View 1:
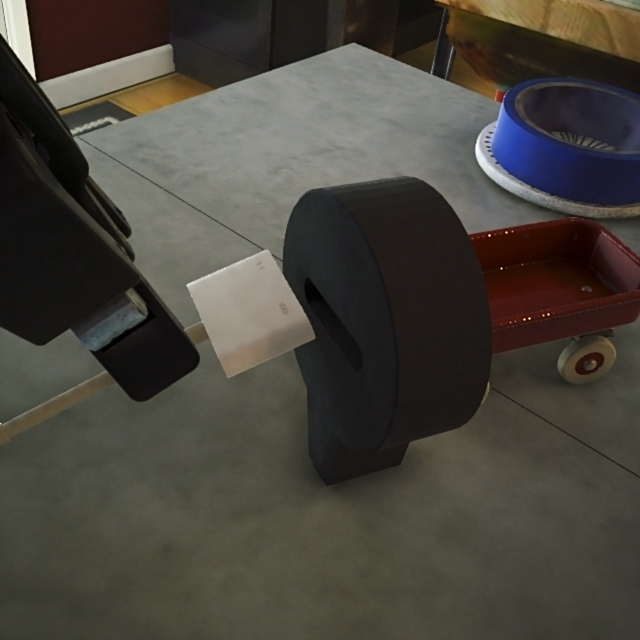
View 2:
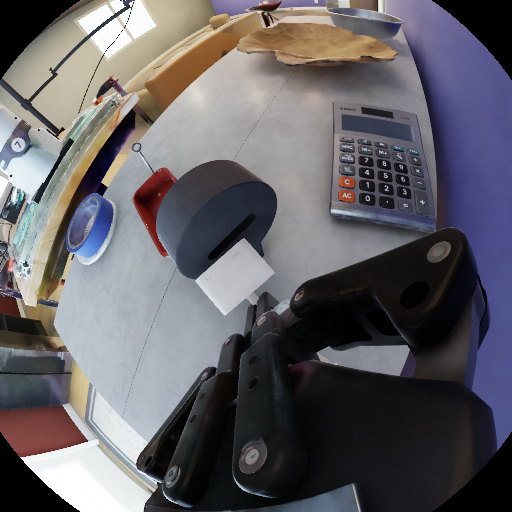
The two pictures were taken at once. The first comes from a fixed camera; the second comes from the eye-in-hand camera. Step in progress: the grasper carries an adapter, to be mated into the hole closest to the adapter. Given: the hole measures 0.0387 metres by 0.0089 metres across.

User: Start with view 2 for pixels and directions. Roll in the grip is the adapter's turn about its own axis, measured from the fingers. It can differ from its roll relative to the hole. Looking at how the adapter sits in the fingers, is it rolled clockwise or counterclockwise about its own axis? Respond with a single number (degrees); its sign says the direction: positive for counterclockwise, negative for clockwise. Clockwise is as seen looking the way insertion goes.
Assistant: -10
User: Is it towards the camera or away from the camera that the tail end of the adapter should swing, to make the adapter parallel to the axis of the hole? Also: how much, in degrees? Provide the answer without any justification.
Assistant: Towards, 19°
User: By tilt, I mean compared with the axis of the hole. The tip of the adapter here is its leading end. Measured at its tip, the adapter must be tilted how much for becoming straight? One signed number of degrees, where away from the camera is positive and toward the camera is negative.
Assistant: +19°
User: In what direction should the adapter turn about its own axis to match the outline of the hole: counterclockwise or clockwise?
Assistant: Counterclockwise
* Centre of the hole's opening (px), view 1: (331, 322)
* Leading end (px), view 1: (290, 291)
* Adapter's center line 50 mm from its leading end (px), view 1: (125, 365)
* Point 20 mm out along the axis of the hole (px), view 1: (263, 337)
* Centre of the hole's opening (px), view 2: (232, 236)
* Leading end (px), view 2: (219, 259)
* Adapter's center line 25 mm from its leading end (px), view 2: (248, 293)
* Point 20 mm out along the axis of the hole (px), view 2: (253, 259)
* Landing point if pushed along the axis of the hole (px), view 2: (213, 252)
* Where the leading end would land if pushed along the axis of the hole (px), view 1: (311, 287)
